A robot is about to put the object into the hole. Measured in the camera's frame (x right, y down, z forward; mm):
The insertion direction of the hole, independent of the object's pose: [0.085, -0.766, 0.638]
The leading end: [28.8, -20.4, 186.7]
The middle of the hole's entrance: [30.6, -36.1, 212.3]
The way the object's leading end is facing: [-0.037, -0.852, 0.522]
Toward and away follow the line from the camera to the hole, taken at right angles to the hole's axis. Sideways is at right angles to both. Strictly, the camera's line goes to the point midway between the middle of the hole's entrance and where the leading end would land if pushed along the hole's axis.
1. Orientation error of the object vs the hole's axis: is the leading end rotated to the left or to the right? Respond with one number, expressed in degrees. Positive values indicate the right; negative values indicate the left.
-6

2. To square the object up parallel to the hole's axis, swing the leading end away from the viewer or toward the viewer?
away

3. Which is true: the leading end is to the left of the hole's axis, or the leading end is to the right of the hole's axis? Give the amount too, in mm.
right, 1.8 mm

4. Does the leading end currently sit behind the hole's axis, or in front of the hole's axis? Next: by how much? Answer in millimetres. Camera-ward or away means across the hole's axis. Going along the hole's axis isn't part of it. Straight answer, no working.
in front, 9.5 mm
